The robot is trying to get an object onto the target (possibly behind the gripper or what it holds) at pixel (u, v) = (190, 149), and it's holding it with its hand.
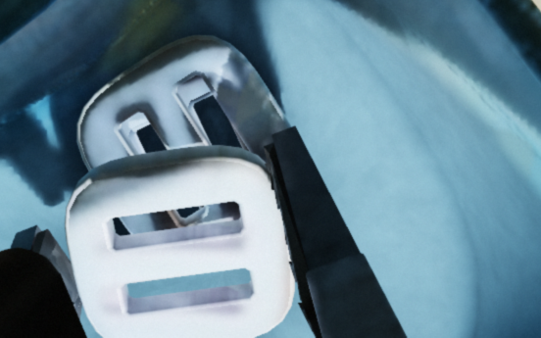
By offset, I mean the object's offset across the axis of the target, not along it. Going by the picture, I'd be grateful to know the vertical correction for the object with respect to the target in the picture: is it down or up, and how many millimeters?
Up, 17.1 mm

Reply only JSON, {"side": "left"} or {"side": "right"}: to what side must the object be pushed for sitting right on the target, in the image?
{"side": "right"}

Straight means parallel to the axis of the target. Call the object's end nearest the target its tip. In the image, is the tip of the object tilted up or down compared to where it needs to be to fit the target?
up

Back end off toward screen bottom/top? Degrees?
Toward screen bottom, 13°
